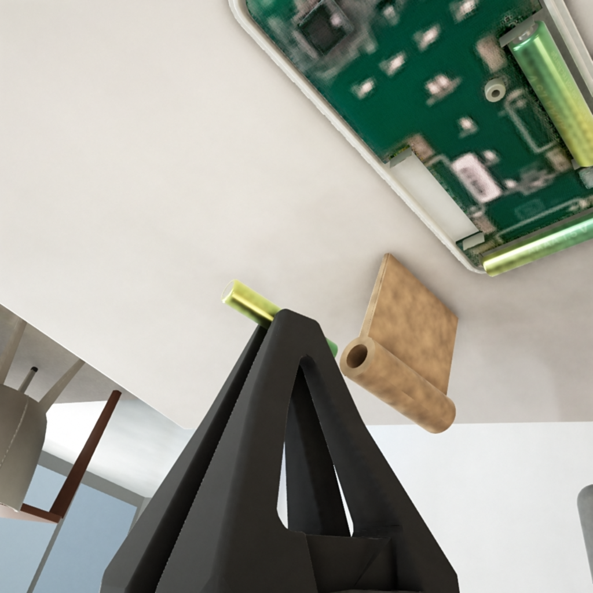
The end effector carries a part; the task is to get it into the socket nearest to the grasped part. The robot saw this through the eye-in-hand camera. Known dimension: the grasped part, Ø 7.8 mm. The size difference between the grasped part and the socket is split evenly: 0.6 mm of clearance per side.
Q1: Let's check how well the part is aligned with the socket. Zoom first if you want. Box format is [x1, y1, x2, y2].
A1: [300, 320, 400, 420]
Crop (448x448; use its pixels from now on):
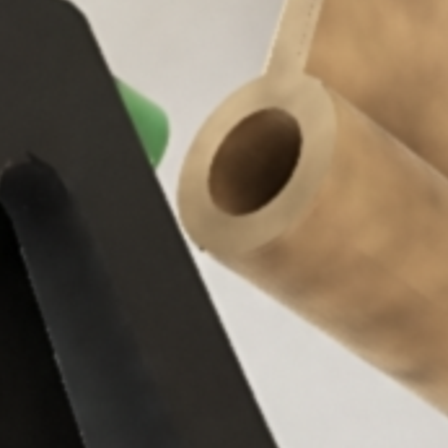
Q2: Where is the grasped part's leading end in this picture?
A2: [144, 159]
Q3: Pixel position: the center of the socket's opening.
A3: [254, 161]
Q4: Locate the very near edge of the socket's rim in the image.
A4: [287, 183]
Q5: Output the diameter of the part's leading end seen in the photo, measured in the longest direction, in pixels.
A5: 107 px
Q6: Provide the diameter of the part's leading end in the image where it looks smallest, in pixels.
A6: 57 px
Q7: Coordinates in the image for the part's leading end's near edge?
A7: [167, 176]
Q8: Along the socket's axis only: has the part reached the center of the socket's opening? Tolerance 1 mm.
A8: No
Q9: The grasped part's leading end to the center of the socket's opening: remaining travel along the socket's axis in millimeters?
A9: 9 mm
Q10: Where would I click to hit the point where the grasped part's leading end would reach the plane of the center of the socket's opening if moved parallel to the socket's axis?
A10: [222, 213]
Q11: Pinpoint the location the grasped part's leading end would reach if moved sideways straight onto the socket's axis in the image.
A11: [177, 105]
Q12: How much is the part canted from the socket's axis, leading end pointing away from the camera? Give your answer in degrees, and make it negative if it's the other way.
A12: -5
